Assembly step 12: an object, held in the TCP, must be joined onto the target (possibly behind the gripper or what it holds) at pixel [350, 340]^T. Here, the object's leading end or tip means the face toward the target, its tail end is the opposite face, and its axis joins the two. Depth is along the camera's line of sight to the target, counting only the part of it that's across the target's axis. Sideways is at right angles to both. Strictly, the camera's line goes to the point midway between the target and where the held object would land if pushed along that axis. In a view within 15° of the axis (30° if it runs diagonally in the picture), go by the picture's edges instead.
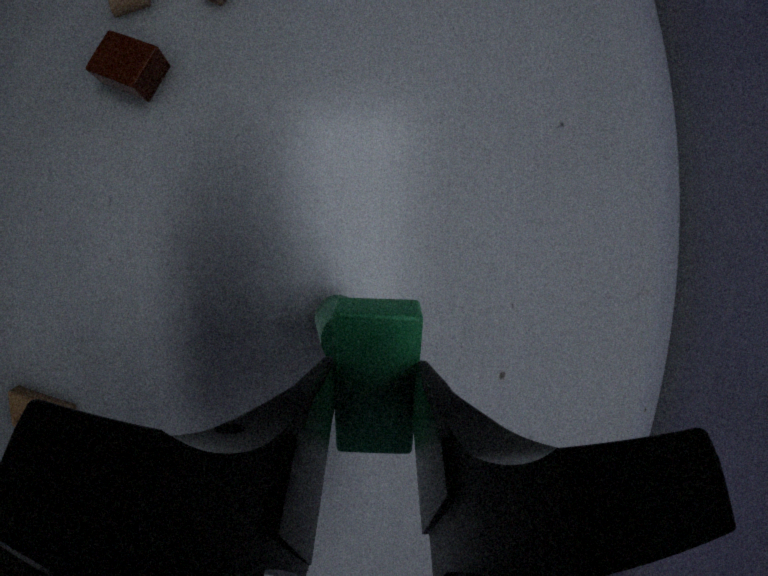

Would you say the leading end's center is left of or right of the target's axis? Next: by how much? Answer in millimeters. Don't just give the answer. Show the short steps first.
Leading end at (376, 369), target at (350, 340)
Gap along the axis ≈ 52.4 mm
Pushed straight on, it lands at (355, 336)
Its miss has a component of 5.8 px right
Scale that way ≈ 1.93 px/mm
Offset = 5.8 / 1.93 = 3.0 mm
So: right, 3.0 mm
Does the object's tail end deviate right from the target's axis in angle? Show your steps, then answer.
Leading end at (376, 369)
10 mm back along its center line: (375, 383)
If it were straight, that would be at (382, 378)
The difference has a component of 8.2 px left
At about 2.71 px/mm, that's 8.2 / 2.71 = 3.0 mm
Its tail end leans asin(3.0 / 10) = 17° that way, so its leading end points right
So: no
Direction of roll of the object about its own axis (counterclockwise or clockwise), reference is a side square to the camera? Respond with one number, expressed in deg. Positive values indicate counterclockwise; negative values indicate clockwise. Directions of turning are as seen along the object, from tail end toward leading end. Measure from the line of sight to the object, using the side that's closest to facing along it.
+1
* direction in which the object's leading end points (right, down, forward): [0.01, -0.33, 0.94]
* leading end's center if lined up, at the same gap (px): (370, 374)
